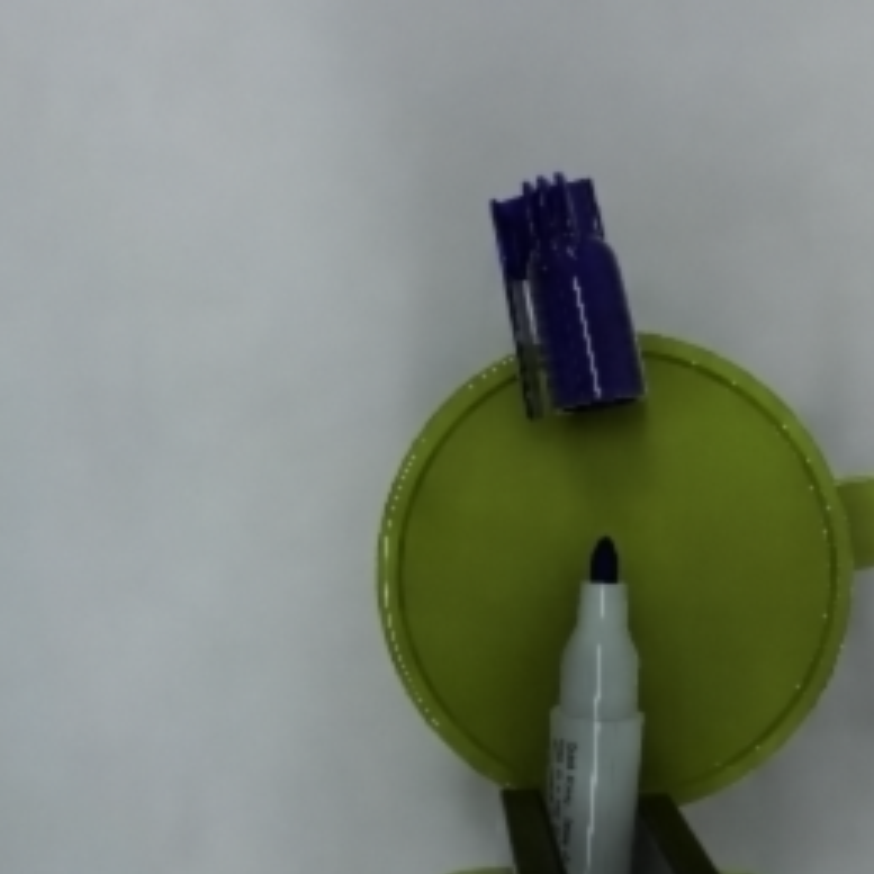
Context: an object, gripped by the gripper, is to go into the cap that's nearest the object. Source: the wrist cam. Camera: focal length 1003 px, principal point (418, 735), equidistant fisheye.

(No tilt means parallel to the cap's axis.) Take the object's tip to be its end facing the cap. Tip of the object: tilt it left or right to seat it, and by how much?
Left by 12°
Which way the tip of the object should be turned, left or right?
It should be turned to the left.
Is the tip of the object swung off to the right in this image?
Yes.
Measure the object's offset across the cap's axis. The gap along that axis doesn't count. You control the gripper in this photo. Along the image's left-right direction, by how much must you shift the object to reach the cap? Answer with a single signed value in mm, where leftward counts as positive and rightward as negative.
-3.0 mm
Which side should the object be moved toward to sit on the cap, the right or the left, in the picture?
right
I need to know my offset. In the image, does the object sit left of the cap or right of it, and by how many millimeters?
Left of it, 3.0 mm
